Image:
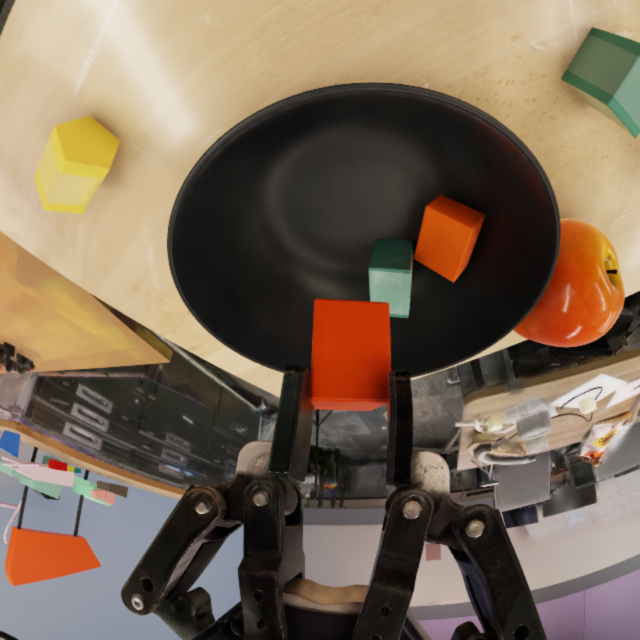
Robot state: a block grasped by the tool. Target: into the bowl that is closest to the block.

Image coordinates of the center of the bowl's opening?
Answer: (369, 295)
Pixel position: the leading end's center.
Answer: (347, 317)
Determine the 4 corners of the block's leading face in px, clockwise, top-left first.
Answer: (314, 297), (389, 301), (371, 332), (312, 329)
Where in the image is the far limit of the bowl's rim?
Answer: (369, 381)
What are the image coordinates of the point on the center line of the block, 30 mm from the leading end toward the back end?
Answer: (345, 389)
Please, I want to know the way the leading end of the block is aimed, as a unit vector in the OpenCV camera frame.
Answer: [0.04, -0.94, 0.35]
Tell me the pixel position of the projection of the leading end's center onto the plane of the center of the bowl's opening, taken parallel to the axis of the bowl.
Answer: (346, 299)
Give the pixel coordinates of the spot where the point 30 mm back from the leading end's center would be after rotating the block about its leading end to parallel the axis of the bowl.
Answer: (348, 383)
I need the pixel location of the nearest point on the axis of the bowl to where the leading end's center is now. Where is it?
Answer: (370, 312)
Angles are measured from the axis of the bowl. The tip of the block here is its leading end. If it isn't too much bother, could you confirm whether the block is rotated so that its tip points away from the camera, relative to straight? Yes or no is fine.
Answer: No
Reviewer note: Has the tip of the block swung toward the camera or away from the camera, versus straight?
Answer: The tip has swung 16° toward the camera.
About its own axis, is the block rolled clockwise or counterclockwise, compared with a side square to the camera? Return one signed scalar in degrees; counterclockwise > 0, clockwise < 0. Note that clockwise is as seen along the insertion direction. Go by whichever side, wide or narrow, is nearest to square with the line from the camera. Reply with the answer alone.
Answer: -6
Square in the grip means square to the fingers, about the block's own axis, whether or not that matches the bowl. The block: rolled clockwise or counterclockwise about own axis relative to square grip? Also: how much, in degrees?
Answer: Clockwise, 12°
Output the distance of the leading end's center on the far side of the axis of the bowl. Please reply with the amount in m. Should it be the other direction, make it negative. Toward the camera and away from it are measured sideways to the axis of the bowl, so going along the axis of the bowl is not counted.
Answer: 0.0024
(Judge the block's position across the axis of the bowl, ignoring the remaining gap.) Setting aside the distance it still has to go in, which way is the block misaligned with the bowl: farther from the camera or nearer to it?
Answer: Farther
